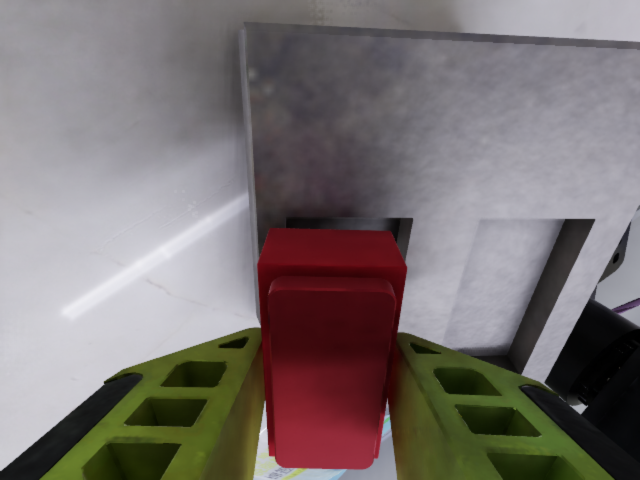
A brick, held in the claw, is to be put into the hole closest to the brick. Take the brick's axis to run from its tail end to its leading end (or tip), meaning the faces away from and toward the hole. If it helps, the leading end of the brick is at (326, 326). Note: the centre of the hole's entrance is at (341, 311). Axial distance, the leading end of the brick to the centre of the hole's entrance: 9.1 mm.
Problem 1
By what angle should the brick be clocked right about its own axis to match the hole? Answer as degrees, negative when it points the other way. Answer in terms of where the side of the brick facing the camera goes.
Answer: 1
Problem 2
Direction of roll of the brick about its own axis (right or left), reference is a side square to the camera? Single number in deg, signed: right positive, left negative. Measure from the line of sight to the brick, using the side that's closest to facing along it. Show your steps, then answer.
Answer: Across its leading end, its midline runs from (273, 325) to (379, 328)
Square to the camera, that would run from (273, 327) to (379, 326)
So it's rolled about 3° right
So: 3
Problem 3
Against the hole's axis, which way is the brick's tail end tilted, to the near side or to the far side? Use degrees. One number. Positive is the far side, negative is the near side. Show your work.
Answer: Leading end at (326, 326)
20 mm back along its center line: (327, 379)
If it were straight, that would be at (333, 383)
The difference has a component of 4.3 px to the near side
At about 2.68 px/mm, that's 4.3 / 2.68 = 1.6 mm
Its tail end leans asin(1.6 / 20) = 5° that way, so its leading end points to the far side
So: -5
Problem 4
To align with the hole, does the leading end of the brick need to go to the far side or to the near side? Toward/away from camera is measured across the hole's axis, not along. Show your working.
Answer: Leading end at (326, 326), hole at (341, 311)
Gap along the axis ≈ 9.1 mm
Pushed straight in, it lands at (323, 306)
Its miss has a component of 7.5 px to the near side
Scale that way ≈ 2.36 px/mm
Offset = 7.5 / 2.36 = 3.2 mm
So: far side
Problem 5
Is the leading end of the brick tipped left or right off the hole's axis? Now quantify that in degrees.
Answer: 4° right
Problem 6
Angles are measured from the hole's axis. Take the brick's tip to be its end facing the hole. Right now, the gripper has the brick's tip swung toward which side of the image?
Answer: Right
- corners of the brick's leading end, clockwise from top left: (269, 227), (391, 230), (370, 402), (276, 400)
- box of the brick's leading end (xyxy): [269, 227, 391, 402]
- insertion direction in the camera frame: [-0.07, -0.49, 0.87]
